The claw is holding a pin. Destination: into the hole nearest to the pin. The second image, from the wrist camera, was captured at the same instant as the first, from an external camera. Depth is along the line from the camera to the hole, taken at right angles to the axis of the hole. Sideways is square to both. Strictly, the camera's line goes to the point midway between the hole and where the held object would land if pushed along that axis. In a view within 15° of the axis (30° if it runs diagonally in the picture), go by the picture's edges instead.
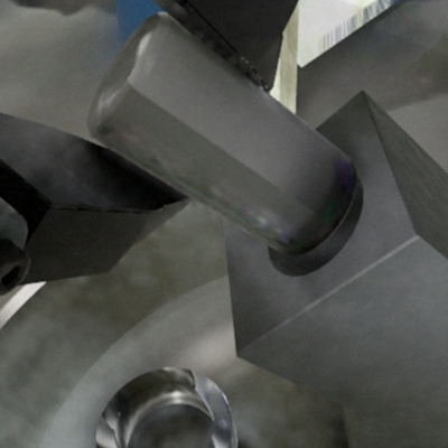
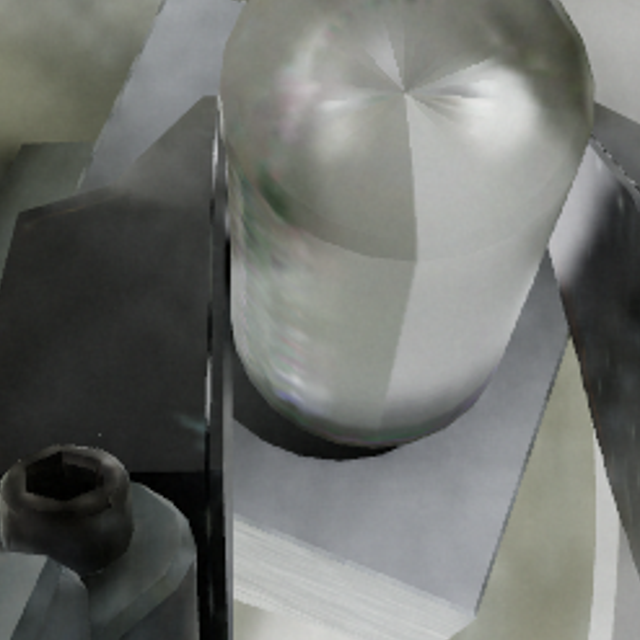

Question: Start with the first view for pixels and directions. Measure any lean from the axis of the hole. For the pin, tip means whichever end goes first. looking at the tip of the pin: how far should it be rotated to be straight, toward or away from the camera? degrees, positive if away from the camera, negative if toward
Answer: +4°

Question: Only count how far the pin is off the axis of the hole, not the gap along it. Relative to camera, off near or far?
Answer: Near

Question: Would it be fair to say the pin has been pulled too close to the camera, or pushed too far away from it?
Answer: pulled

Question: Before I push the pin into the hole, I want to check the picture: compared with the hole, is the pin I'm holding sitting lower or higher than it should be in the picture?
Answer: higher

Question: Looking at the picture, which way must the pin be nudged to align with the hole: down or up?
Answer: Down

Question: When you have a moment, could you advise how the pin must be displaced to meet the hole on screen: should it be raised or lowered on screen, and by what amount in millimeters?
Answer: Lowered, 3 mm
